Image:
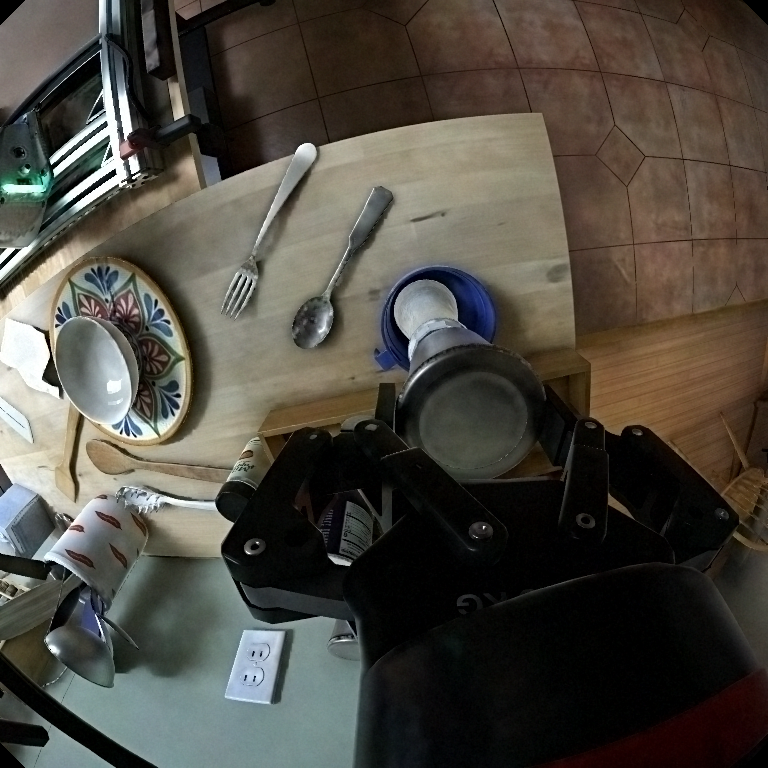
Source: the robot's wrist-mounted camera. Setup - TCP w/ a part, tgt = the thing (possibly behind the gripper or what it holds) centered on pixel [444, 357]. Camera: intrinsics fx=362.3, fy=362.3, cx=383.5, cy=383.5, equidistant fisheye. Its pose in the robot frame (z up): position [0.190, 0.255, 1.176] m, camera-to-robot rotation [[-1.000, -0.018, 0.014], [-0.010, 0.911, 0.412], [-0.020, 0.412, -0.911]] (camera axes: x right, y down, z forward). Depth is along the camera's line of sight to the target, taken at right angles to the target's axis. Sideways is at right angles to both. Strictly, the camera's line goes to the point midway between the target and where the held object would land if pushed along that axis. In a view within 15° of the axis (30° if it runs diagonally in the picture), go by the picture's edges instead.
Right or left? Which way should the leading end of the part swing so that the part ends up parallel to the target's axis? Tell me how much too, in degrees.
0 deg
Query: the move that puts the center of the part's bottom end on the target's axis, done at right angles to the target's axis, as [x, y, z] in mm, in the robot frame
[-0.9, 7.5, 0.0]
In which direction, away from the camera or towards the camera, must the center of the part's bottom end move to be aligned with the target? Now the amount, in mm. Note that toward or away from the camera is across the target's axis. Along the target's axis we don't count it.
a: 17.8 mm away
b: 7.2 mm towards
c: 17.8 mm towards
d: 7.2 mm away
d
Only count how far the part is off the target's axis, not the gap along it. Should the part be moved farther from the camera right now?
Yes
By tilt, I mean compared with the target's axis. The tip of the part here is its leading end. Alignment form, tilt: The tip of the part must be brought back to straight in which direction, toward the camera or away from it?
The tip must be brought back 2° toward the camera.
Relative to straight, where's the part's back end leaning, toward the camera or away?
It's leaning toward the camera.
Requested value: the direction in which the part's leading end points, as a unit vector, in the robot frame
[-0.01, 0.03, -1.00]
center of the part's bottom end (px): [452, 368]
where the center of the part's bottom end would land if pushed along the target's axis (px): [443, 346]
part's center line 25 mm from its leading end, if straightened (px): [460, 387]
